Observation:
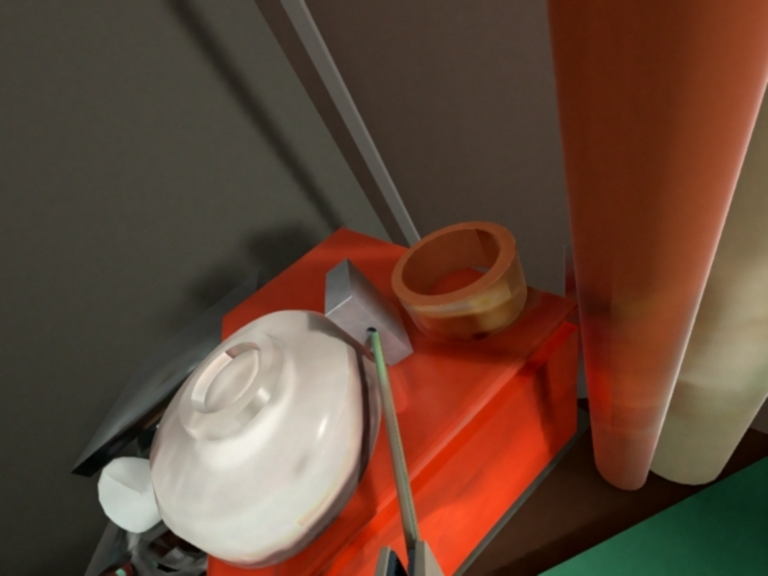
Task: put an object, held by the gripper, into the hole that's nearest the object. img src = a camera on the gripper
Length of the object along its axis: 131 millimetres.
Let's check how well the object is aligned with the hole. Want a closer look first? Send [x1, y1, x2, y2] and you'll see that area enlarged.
[330, 300, 430, 400]
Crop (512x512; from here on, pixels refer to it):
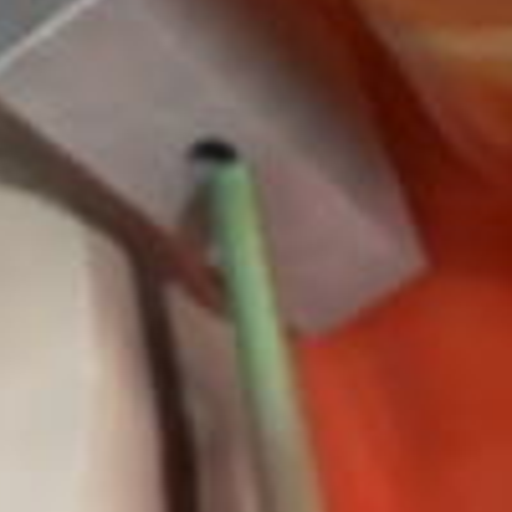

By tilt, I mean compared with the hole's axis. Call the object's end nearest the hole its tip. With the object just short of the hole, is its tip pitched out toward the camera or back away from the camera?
Out toward the camera

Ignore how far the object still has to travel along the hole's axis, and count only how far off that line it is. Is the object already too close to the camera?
No

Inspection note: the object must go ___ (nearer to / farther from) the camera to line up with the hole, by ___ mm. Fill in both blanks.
Nearer to, 2.2 mm

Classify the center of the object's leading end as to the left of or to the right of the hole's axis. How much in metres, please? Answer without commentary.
0.0026 m right

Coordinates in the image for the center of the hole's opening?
[209, 159]

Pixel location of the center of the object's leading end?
[232, 177]

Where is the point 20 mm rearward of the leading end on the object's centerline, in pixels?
[256, 309]

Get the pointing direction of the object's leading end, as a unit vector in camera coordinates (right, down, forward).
[-0.18, -0.72, 0.67]

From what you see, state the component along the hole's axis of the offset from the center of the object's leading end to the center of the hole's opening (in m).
0.0020

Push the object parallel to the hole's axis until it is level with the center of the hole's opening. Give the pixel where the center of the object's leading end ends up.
[230, 167]
